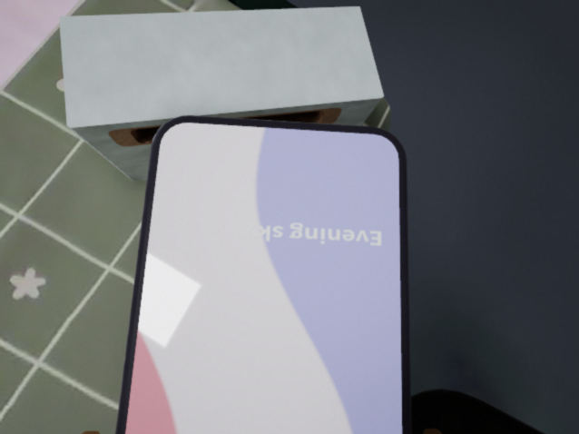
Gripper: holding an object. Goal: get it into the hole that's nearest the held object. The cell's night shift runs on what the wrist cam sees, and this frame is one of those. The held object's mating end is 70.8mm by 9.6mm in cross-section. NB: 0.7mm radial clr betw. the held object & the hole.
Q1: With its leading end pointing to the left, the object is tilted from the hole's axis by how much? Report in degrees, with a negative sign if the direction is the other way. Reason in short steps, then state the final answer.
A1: Leading end at [282, 125]
50 mm back along its center line: [273, 303]
If it were straight, that would be at [317, 299]
The difference has a component of 44.2 px to the left
At about 3.79 px/mm, that's 44.2 / 3.79 = 11.7 mm
Its tail end leans asin(11.7 / 50) = 14° that way, so its leading end points to the right
Answer: -14
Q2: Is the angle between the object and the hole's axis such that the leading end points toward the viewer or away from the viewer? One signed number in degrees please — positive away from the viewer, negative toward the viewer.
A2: -1
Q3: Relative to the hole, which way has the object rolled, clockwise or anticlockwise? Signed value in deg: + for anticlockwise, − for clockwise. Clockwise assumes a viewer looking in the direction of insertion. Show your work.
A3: Across its leading end, its midline runs from [176, 119] to [385, 132]
Matched to the hole, that would run from [172, 113] to [381, 136]
So it's rolled about 6° anticlockwise
Answer: 6
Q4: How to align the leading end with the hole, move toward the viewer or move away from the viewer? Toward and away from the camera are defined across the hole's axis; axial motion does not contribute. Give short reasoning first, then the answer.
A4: Leading end at [282, 125], hole at [233, 126]
Gap along the axis ≈ 16.1 mm
Pushed straight in, it lands at [272, 76]
Its miss has a component of 42.9 px toward the viewer
Scale that way ≈ 1.64 px/mm
Offset = 42.9 / 1.64 = 26.2 mm
Answer: Away
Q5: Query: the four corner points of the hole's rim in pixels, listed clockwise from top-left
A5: [127, 130], [326, 110], [319, 124], [138, 144]
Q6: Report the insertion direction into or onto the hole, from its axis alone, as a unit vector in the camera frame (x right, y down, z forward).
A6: [-0.19, -0.97, 0.16]
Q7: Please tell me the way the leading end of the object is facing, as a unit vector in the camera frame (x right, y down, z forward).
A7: [0.04, -0.99, 0.15]
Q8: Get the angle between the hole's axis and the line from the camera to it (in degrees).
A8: 62 degrees
